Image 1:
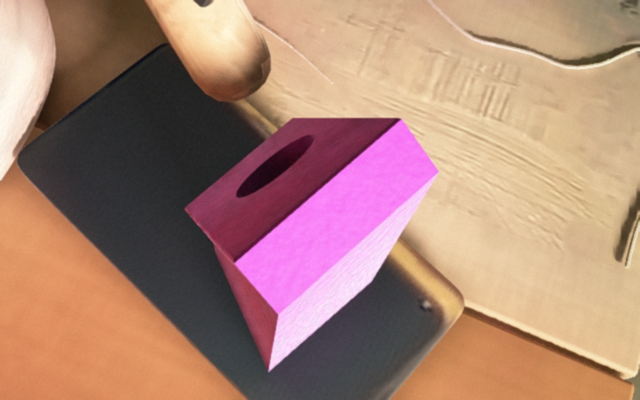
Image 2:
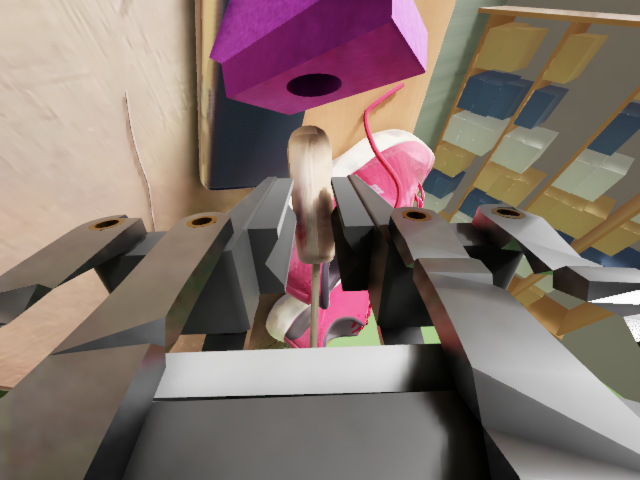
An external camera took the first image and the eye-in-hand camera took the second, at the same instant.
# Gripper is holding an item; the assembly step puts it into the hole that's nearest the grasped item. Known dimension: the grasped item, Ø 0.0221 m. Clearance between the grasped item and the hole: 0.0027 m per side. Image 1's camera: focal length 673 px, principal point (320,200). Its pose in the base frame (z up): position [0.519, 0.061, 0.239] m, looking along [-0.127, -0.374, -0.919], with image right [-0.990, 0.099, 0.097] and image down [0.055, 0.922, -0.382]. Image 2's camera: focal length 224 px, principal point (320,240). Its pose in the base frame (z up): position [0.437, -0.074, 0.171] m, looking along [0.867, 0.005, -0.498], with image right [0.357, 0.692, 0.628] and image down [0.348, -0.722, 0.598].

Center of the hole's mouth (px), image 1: (274,165)
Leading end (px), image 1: (249,93)
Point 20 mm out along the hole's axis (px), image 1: (230,109)
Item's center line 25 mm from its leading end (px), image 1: (200,11)
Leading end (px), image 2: (308,128)
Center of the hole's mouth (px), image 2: (314,86)
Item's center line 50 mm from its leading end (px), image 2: (314,227)
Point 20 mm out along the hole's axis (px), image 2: (317,130)
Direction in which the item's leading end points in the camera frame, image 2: [-0.06, -0.99, -0.13]
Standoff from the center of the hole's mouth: 20.0 mm
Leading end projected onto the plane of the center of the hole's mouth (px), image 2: (304,82)
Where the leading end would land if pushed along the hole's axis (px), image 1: (293,149)
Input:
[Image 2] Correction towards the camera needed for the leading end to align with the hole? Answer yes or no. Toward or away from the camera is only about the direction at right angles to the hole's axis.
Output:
No
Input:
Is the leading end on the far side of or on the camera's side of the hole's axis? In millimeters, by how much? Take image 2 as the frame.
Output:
Camera's side, 5.5 mm
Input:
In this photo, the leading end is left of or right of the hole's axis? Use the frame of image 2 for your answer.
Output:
Left
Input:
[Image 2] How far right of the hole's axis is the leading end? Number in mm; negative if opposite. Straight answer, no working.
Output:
-4.5
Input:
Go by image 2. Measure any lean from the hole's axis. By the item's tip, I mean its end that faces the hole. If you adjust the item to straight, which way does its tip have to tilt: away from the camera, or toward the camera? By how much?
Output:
Toward the camera, 7 degrees
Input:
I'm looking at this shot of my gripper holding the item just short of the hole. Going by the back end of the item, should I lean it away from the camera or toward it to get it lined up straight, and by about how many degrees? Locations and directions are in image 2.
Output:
Away from the camera, 7°
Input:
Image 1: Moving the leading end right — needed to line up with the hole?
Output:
No
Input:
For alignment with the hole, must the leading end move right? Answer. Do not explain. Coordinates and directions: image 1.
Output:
No
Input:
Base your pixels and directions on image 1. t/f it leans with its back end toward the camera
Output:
true
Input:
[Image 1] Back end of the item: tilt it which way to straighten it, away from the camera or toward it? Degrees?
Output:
Away from the camera, 3°
